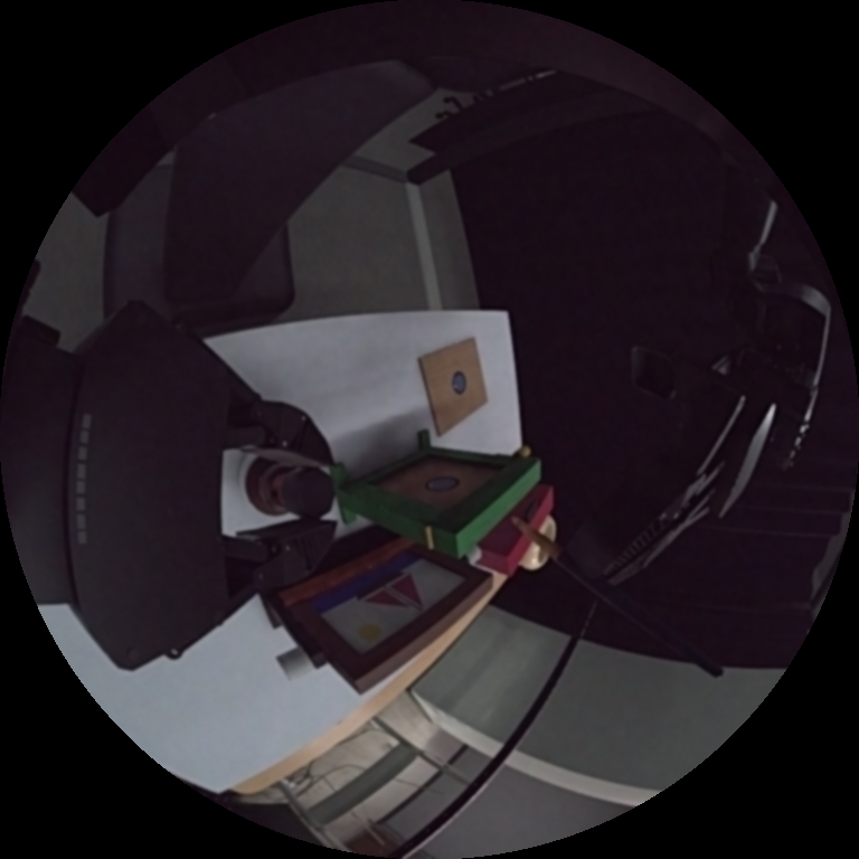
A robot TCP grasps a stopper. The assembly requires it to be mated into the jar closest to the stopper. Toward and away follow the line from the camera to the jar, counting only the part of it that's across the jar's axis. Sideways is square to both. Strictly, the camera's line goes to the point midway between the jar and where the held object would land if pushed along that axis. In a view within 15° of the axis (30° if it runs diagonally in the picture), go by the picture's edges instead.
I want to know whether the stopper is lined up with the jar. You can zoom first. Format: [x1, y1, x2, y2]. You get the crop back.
[240, 420, 360, 540]
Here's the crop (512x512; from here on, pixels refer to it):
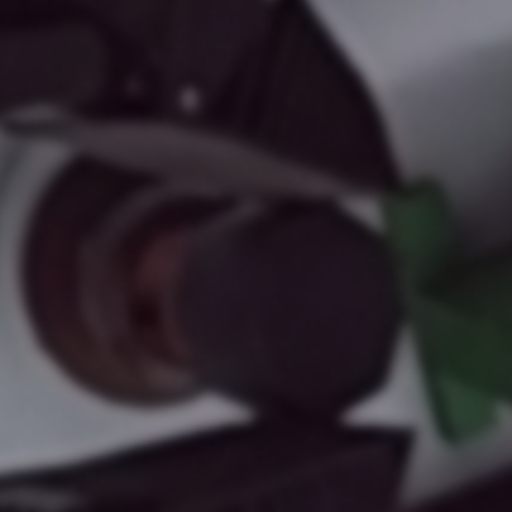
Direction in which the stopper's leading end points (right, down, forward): [-0.91, 0.13, 0.40]
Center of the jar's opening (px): (197, 296)
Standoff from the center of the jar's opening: 10.4 mm
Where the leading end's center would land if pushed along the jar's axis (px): (185, 293)

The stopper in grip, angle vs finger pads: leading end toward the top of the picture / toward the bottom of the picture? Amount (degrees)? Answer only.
0°

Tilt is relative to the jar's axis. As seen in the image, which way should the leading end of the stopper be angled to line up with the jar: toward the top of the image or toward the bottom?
top

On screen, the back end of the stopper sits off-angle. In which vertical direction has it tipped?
Up

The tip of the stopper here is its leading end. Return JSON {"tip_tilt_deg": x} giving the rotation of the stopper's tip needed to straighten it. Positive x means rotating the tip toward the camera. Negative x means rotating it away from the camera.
{"tip_tilt_deg": -8}

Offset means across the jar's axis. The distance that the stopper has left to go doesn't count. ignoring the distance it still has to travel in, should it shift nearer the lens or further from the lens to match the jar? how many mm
further from the lens, 2.2 mm
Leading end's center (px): (208, 308)
